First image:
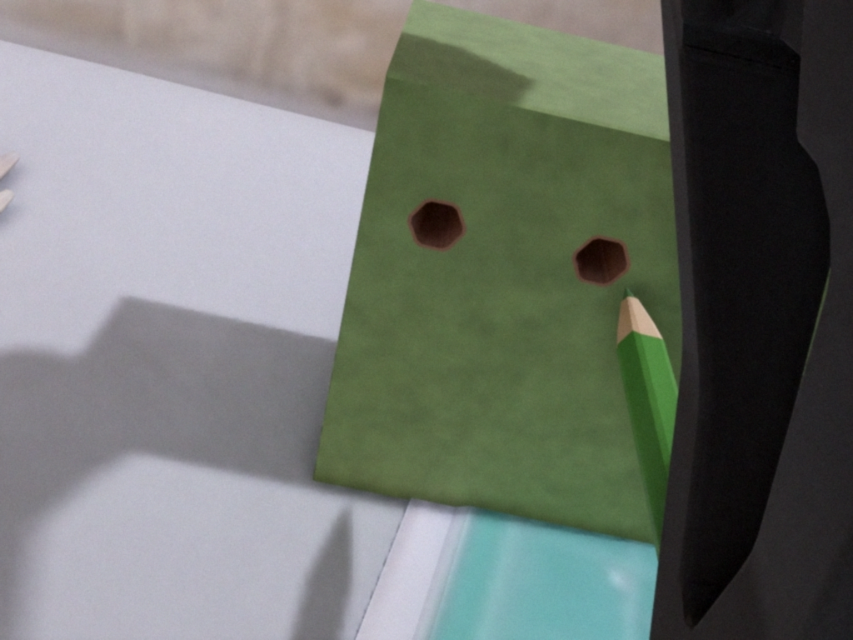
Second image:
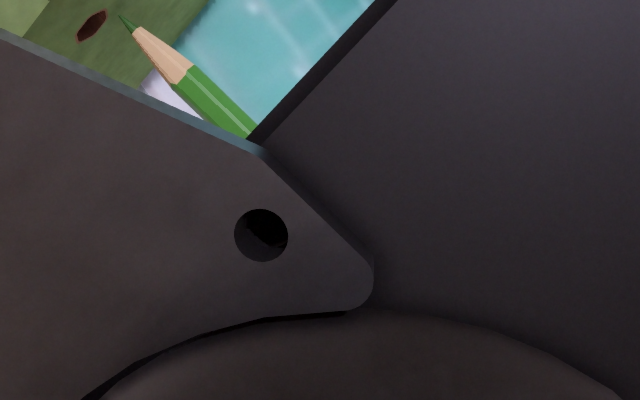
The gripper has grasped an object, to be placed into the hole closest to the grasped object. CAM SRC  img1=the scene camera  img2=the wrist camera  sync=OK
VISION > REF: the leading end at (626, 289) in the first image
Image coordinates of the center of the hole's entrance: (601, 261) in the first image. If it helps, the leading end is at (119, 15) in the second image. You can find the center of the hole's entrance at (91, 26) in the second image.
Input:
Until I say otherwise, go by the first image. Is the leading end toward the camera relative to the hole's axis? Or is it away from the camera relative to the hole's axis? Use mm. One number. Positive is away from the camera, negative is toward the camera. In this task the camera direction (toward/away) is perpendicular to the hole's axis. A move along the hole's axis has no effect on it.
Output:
5
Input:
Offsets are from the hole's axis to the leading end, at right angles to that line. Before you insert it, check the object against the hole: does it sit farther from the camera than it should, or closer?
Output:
Farther
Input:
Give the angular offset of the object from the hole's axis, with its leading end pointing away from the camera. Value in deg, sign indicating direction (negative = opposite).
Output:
1
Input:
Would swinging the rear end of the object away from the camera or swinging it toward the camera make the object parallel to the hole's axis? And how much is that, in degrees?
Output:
Away, 1 degree
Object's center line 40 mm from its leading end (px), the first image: (661, 435)
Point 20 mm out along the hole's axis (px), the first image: (613, 324)
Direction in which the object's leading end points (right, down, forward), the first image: [0.08, -0.53, 0.85]
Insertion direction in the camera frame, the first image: [0.07, -0.54, 0.84]
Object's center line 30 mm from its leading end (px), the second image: (216, 108)
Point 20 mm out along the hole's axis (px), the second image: (159, 89)
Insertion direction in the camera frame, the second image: [-0.73, -0.68, -0.10]
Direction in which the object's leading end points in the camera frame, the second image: [-0.72, -0.69, -0.08]
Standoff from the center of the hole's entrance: 2 mm
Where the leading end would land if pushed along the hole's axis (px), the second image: (112, 8)
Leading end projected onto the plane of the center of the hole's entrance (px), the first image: (625, 283)
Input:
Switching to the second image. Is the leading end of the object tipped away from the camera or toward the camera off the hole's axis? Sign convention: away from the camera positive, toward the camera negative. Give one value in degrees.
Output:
1
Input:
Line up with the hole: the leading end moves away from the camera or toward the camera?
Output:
Toward
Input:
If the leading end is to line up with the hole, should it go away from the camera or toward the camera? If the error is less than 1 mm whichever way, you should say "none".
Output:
Toward
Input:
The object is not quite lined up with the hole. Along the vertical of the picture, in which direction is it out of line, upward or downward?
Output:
Upward
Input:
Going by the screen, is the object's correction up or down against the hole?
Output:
The correction is down on the screen.
